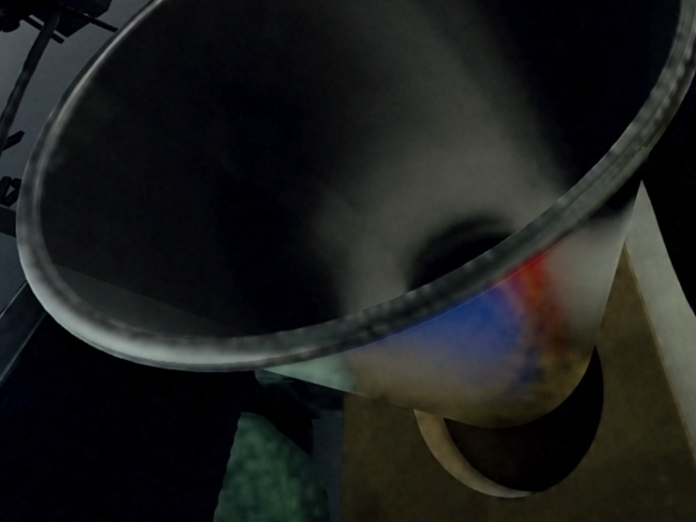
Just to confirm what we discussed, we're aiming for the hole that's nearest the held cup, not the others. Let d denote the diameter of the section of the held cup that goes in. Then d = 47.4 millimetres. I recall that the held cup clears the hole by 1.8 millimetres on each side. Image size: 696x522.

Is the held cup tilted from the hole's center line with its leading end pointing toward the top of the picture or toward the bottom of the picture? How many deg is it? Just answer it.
9.4° down

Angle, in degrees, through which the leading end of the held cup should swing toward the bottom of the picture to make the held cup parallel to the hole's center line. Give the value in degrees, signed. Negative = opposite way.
-9.4

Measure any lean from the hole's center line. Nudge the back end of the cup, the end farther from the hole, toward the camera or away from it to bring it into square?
Away from it

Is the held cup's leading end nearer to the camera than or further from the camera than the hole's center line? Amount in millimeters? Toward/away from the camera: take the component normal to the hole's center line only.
0.7 mm nearer

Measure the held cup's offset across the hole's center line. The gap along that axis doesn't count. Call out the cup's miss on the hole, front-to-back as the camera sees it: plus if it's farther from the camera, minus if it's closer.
-0.7 mm

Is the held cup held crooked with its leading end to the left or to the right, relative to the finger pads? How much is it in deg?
0.7° right
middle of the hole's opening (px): (499, 374)
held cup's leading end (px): (492, 317)
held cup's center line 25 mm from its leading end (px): (468, 271)
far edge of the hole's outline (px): (422, 331)
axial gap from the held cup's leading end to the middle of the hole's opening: 20.8 mm
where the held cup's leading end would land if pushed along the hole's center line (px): (518, 334)
